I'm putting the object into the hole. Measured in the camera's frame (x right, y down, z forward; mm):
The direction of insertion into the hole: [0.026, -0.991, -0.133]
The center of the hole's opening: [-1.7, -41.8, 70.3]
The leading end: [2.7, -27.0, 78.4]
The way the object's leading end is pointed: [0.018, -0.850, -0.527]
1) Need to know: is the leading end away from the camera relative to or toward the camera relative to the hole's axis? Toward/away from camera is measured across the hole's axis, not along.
Away

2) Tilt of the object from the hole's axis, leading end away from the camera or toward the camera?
Toward

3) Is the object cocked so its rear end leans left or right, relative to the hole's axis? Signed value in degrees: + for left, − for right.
0

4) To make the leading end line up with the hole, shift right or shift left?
Left
